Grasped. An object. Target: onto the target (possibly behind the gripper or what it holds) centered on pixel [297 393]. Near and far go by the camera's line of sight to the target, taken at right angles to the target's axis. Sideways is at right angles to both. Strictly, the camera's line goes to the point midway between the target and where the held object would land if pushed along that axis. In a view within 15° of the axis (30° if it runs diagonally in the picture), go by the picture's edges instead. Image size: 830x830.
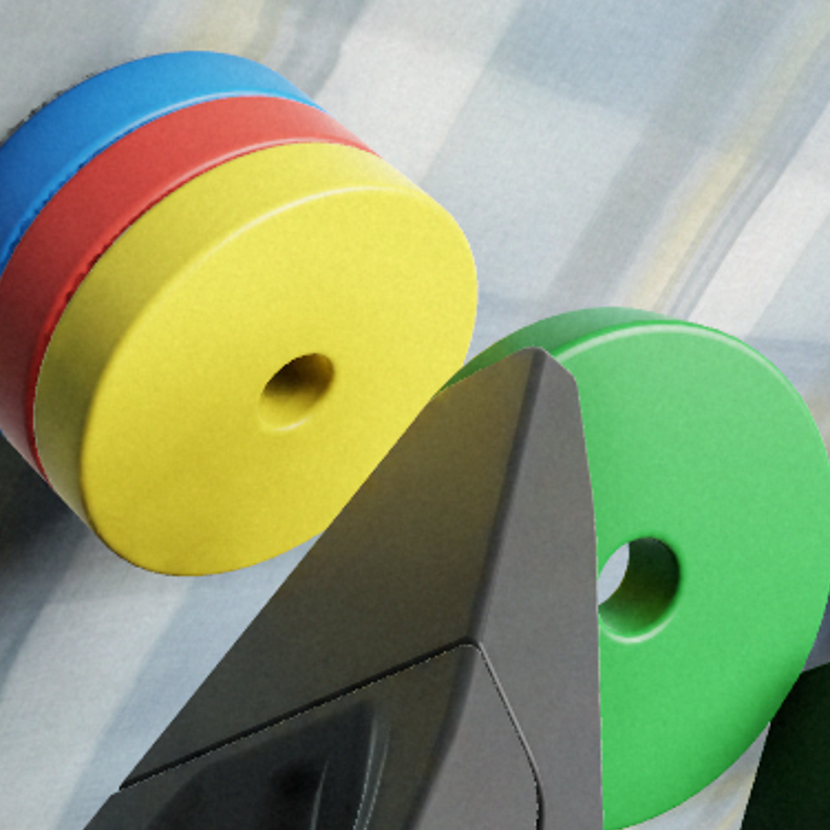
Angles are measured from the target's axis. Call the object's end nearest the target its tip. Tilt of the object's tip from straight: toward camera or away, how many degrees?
Away, 28°
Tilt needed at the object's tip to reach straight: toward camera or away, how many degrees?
Toward, 28°
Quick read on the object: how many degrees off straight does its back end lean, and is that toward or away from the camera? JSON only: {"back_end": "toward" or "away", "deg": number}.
{"back_end": "toward", "deg": 28}
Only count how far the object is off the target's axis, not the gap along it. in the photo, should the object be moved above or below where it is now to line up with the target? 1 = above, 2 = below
2
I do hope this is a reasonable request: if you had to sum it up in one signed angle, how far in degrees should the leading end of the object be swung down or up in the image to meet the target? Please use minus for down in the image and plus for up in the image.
+9°
